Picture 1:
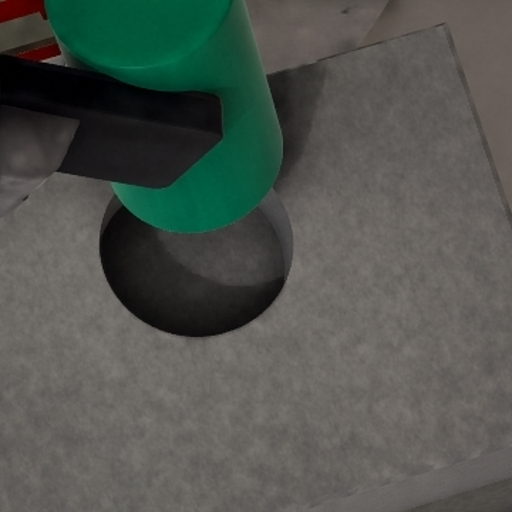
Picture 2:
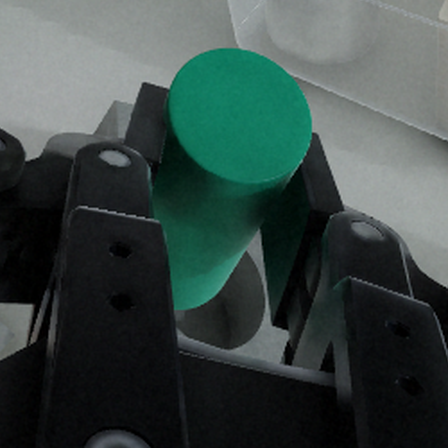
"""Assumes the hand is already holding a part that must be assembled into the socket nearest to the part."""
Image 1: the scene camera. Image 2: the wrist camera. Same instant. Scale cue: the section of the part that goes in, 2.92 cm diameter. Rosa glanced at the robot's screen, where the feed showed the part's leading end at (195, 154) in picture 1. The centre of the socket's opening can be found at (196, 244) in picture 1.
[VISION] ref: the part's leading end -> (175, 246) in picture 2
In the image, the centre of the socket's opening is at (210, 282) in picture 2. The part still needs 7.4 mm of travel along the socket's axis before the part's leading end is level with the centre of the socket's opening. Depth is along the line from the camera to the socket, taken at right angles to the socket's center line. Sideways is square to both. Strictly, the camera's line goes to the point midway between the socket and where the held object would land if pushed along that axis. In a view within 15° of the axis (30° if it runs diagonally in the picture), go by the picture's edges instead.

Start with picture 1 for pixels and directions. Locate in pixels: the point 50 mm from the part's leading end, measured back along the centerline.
(143, 16)
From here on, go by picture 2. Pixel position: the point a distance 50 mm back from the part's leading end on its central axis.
(228, 141)
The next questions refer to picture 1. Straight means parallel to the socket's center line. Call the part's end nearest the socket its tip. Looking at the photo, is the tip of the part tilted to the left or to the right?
To the right.
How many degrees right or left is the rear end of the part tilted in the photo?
12° left.
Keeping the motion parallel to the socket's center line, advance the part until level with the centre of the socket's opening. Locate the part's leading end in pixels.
(192, 165)
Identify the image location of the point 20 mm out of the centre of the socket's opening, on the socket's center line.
(203, 216)
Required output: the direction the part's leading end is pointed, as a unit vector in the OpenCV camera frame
[0.14, 0.37, 0.92]
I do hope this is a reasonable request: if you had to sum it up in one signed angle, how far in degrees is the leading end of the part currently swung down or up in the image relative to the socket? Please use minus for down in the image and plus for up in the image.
-11°
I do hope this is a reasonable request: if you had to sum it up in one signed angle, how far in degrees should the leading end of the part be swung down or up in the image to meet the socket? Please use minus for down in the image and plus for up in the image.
+11°
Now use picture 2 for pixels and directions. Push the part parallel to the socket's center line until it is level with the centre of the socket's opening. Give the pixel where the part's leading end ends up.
(162, 262)
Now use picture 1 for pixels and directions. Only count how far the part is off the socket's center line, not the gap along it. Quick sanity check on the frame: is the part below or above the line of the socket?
Above
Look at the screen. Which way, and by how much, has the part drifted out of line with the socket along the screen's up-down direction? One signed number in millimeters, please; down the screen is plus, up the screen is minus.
-13 mm
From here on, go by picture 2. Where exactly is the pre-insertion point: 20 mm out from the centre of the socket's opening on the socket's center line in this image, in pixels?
(249, 238)
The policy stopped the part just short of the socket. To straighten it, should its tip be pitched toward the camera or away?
Its tip should be pitched toward the camera.
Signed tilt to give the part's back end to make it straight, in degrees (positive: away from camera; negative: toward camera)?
+16°
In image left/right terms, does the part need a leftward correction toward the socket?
No
